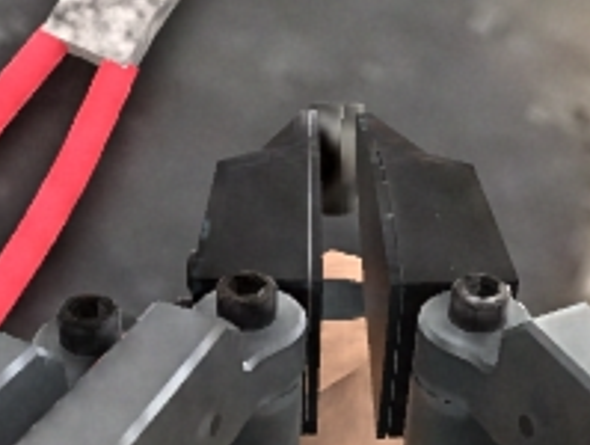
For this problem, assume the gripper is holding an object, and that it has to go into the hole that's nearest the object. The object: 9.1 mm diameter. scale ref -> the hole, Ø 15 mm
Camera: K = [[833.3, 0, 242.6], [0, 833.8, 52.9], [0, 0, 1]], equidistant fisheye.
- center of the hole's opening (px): x=335, y=298
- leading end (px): x=334, y=210
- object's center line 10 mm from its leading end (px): x=334, y=150
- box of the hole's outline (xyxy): [293, 281, 377, 316]
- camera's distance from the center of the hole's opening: 14.7 cm
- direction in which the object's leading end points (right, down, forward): [0.00, 1.00, -0.02]
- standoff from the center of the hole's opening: 16.9 mm
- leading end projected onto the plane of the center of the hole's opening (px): x=331, y=304
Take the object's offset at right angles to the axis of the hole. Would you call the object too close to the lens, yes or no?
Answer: Yes
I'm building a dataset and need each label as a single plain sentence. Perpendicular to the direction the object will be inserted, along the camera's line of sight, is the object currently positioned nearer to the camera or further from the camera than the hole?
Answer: It is positioned nearer to the camera.
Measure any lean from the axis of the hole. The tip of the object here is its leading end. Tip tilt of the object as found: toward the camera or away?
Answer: As found, the tip is tilted 9° toward the camera.
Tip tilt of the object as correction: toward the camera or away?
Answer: As correction, the tip should be tilted 9° away from the camera.
